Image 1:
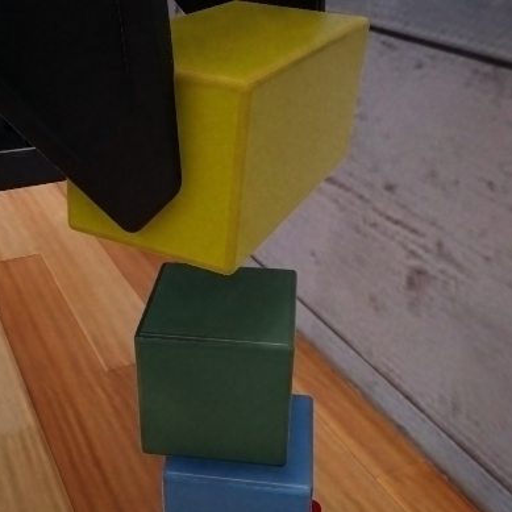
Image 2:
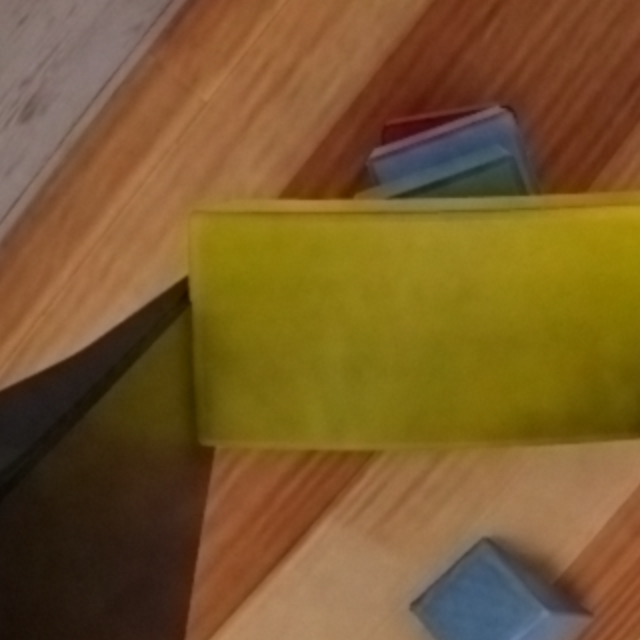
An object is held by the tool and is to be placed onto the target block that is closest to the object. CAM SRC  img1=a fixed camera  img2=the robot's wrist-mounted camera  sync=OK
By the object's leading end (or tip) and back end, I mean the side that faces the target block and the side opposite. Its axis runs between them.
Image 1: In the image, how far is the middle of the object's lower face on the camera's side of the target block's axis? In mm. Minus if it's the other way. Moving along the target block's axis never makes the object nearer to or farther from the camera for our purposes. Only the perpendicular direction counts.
-3
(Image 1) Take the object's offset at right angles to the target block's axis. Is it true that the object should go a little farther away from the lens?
No
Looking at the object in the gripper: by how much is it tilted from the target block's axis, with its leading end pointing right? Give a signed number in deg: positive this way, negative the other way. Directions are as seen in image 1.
-4
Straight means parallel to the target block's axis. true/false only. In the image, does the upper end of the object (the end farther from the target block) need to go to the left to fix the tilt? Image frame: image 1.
true
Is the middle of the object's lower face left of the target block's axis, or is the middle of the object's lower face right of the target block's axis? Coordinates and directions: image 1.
right
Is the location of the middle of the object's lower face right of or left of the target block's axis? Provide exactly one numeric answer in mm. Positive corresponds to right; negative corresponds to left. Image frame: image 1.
1
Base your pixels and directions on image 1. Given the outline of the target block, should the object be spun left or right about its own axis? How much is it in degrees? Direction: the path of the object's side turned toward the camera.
right, 19°
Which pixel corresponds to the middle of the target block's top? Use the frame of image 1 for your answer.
[221, 298]
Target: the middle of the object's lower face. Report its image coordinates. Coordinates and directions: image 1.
[226, 189]
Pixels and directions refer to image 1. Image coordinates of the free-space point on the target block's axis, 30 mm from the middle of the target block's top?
[222, 152]
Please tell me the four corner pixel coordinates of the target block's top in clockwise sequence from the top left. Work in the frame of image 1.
[161, 259], [297, 267], [294, 346], [132, 334]
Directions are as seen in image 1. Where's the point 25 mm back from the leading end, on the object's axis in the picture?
[237, 51]
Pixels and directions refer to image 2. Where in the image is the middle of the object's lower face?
[446, 298]
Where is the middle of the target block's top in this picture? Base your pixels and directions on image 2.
[459, 267]
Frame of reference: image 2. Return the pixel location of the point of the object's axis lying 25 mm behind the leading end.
[447, 328]
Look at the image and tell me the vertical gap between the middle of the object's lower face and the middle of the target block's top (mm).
22 mm
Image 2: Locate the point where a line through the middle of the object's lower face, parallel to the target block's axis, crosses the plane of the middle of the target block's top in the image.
[442, 270]
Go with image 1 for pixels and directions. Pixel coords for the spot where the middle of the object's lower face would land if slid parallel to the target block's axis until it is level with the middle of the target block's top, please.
[224, 291]
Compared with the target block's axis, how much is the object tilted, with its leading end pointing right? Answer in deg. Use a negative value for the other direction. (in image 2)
2
